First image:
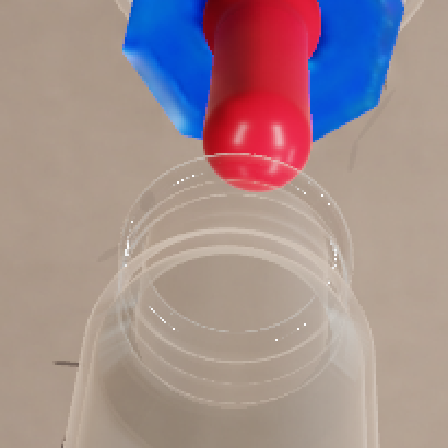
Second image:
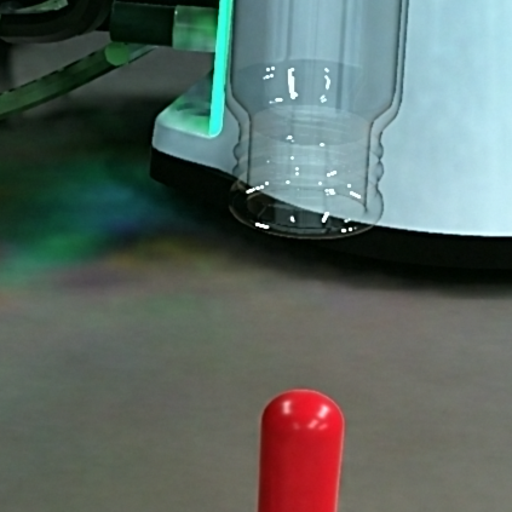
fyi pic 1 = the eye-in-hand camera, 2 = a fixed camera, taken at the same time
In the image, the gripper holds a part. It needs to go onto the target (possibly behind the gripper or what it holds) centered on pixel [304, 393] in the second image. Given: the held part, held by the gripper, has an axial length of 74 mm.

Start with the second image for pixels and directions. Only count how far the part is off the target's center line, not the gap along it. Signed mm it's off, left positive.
1.6 mm
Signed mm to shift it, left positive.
-1.6 mm
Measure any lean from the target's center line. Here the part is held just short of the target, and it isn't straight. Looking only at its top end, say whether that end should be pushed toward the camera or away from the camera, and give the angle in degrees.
Away from the camera, 3°
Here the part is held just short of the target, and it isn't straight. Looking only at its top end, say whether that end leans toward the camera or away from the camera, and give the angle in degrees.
Toward the camera, 3°
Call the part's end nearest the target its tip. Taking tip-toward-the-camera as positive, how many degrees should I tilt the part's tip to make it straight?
3 degrees
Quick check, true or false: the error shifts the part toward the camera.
False
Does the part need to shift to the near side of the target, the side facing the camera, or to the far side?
near
